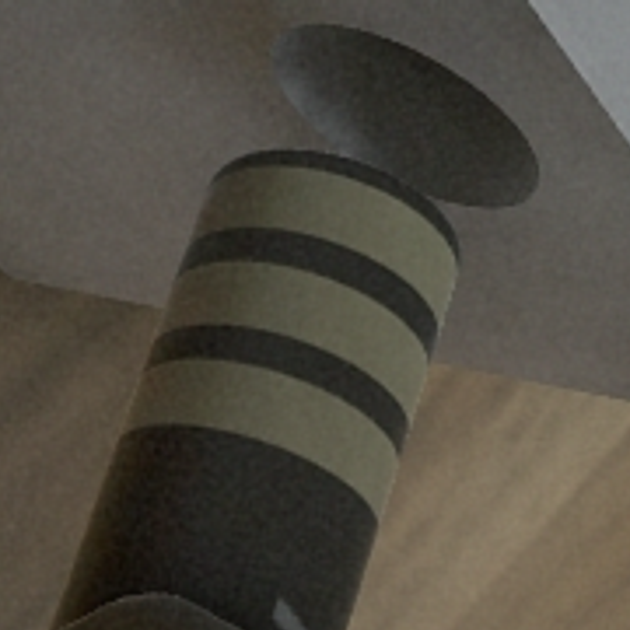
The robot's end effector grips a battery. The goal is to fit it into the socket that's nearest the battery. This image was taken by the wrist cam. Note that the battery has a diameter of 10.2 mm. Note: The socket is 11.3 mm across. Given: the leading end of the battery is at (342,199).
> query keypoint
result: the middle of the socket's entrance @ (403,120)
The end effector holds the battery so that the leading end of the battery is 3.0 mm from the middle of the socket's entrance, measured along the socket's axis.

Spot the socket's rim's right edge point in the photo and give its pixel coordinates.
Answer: (534,194)

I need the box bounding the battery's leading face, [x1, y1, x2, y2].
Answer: [217, 119, 470, 272]

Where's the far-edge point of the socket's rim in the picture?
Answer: (374,170)

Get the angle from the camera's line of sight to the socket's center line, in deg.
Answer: 66

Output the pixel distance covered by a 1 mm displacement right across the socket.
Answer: 26.5

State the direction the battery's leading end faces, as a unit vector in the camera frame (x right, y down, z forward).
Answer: [0.31, -0.90, 0.30]

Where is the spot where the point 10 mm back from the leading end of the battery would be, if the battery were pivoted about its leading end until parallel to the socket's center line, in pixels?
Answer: (219,418)

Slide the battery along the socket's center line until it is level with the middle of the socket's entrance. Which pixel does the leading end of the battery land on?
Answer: (379,135)

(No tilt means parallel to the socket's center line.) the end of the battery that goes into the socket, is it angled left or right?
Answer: left

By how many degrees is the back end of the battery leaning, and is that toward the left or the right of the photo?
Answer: 10°, toward the right.

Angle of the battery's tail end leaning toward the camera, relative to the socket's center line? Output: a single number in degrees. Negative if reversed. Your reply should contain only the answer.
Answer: +9

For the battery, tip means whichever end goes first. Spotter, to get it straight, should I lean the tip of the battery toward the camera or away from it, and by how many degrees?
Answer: Toward the camera, 9°

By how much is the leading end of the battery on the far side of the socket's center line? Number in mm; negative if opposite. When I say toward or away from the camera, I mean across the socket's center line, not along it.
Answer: +2

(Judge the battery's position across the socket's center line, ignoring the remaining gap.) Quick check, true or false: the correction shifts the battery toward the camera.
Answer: True
